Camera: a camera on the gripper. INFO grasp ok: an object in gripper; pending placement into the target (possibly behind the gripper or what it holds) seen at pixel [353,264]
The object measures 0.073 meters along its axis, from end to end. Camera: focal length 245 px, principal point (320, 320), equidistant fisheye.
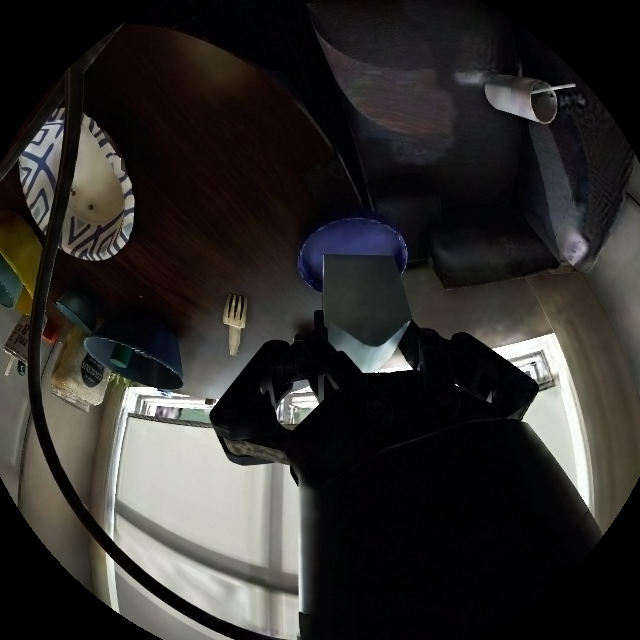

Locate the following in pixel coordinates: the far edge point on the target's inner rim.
(357, 298)
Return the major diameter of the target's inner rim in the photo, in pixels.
106
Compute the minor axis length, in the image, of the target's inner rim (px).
79
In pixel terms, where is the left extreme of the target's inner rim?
(301, 271)
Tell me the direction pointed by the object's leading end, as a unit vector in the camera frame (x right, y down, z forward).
[-0.02, -0.82, 0.57]
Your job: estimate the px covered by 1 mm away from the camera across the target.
0.9
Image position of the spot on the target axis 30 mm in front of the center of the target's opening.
(356, 290)
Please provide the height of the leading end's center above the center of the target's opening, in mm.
21.7
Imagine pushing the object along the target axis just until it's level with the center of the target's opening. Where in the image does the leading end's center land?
(352, 260)
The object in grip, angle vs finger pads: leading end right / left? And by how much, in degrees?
1 deg right
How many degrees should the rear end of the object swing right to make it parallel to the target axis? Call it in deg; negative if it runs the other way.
-1
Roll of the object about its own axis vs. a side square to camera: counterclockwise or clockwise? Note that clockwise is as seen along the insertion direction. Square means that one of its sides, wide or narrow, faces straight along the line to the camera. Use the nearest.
Clockwise
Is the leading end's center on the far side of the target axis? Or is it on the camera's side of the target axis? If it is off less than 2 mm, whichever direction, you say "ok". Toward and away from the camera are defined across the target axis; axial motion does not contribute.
Camera's side
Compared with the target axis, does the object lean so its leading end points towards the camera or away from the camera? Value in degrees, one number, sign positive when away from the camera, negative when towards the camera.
0
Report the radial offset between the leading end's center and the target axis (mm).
3.9
